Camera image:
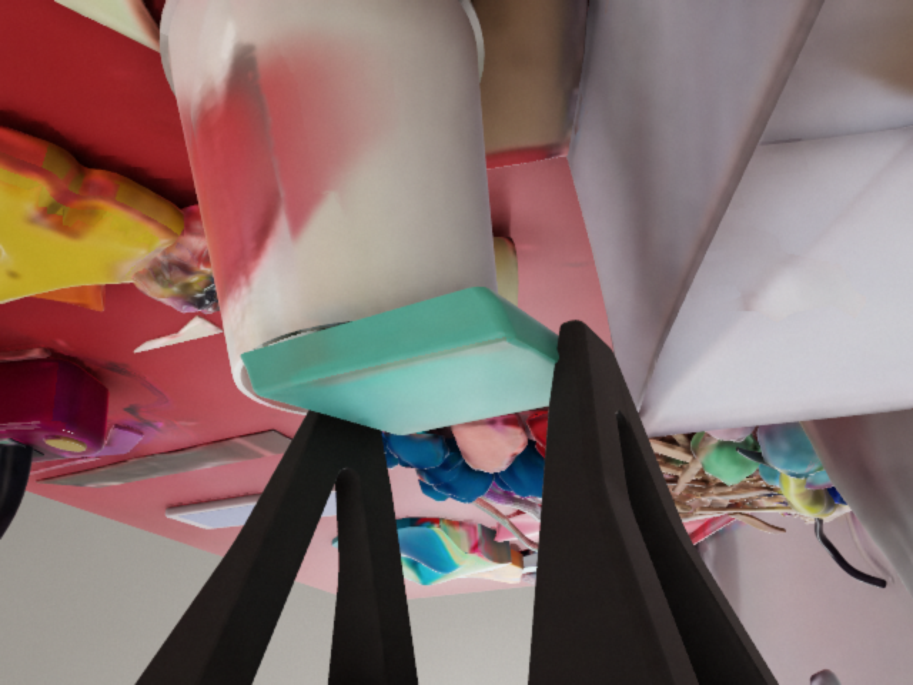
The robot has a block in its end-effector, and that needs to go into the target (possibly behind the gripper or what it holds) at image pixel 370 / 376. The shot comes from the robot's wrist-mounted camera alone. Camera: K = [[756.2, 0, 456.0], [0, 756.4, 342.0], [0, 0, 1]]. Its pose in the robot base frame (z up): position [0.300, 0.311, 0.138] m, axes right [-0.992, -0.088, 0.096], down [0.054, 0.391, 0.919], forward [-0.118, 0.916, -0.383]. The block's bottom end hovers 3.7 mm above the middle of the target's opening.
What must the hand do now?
Move the block 9.5 mm left and 20.1 mm away from the camera. Then guide it straight in.

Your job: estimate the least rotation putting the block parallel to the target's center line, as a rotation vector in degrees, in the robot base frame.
[1, -2, 0]

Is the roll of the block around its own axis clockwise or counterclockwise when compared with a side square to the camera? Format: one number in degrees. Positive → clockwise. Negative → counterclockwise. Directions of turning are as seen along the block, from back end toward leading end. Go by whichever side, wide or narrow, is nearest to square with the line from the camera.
-33.7

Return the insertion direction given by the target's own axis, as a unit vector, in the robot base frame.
[0.00, 0.00, -1.00]

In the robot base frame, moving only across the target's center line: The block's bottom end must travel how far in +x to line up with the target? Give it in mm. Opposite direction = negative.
8.7
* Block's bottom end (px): [420, 351]
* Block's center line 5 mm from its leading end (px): [421, 379]
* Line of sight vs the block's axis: 69.0°
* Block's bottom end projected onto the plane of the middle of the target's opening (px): [418, 332]
